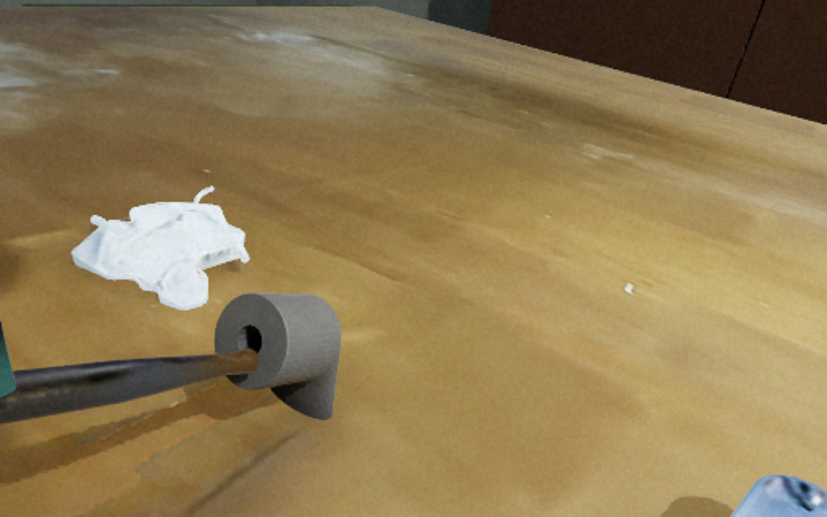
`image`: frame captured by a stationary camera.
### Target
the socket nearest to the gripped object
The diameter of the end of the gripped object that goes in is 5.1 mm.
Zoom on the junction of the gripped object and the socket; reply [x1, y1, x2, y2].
[110, 280, 300, 470]
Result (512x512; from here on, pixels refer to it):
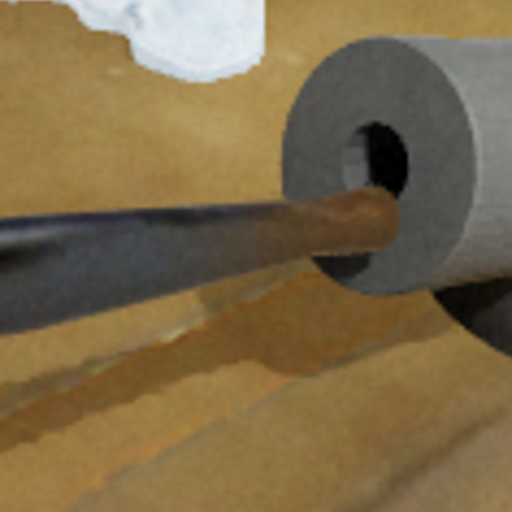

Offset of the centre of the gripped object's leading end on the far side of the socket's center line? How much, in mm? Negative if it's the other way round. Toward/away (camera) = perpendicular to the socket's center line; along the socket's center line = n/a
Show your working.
Leading end at (374, 218), socket at (374, 165)
Gap along the axis ≈ 2.8 mm
Pushed straight in, it lands at (399, 215)
Its miss has a component of 21.2 px to the near side
Scale that way ≈ 9.71 px/mm
Offset = 21.2 / 9.71 = 2.2 mm
Answer: -2.2

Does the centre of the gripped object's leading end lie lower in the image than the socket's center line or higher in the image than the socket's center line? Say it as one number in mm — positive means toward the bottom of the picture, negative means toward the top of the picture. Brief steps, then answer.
Leading end at (374, 218), socket at (374, 165)
Gap along the axis ≈ 2.8 mm
Pushed straight in, it lands at (399, 215)
Its miss has a component of 51.4 px toward the bottom of the picture
Scale that way ≈ 12.67 px/mm
Offset = 51.4 / 12.67 = 4.1 mm
Answer: +4.1

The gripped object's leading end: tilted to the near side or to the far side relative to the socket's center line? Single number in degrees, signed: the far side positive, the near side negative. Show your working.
If it were straight, the gripped object would be seen about 42° from end-on
It's seen about 43° from end-on
Its tail end leans 43 - 42 = 1° to the far side, so its leading end points to the near side
Answer: -1
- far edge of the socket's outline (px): (341, 169)
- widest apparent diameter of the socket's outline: 88 px
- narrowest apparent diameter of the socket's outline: 67 px
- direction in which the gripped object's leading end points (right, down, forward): [0.47, 0.04, 0.88]
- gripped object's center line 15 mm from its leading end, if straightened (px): (226, 235)
